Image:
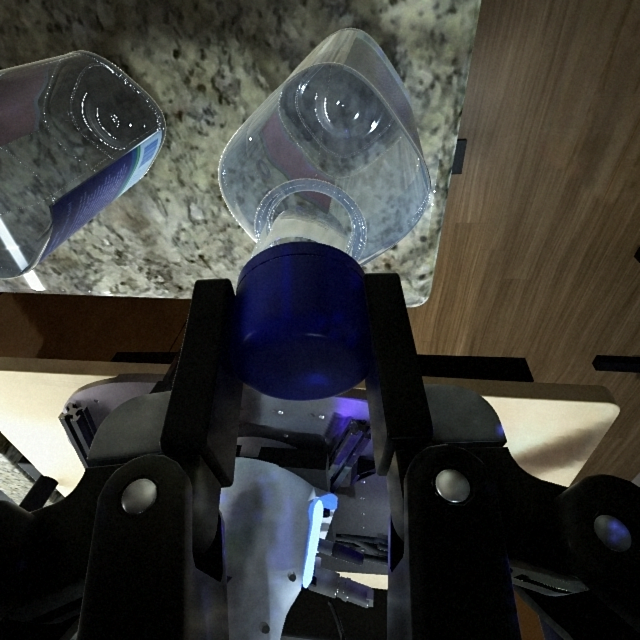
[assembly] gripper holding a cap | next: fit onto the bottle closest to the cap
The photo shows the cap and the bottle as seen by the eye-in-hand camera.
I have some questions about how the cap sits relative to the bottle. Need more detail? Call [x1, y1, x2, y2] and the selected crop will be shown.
[160, 170, 430, 440]
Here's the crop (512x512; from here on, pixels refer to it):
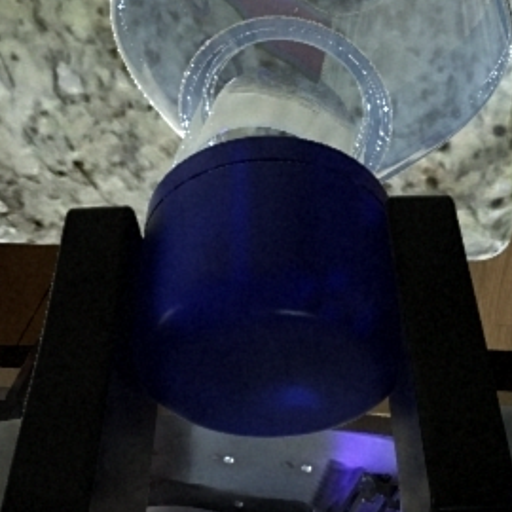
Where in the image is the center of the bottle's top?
(262, 200)
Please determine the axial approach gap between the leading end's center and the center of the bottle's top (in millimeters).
6 mm
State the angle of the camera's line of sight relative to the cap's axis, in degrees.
46.6°
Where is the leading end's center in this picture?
(270, 230)
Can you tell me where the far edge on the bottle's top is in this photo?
(244, 271)
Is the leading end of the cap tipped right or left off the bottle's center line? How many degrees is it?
left, 10.6°
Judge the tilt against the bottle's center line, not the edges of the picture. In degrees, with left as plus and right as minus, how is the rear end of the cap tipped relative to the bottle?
-10.6°
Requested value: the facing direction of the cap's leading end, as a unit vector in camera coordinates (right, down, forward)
[-0.03, -0.77, 0.63]
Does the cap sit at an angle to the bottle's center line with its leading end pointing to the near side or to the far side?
near side
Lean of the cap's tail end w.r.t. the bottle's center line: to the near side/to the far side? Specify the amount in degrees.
far side, 7.7°
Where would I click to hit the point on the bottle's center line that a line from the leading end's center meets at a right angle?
(255, 228)
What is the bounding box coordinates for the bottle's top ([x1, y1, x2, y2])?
[169, 112, 359, 274]
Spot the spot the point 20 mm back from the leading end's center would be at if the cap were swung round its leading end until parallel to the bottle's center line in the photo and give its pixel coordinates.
(242, 344)
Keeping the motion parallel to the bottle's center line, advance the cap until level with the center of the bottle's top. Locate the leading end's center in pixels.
(277, 202)
